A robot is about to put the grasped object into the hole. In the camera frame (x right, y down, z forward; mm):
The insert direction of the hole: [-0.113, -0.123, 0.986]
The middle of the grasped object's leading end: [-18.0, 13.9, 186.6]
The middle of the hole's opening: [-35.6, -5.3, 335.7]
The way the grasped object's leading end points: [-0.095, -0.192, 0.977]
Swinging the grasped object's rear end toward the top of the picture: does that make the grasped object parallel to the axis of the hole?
Yes
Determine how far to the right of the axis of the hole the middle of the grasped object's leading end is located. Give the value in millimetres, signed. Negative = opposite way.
0.4
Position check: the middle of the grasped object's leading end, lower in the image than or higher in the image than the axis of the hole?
Lower
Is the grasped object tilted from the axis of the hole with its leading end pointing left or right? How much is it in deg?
1.0° right
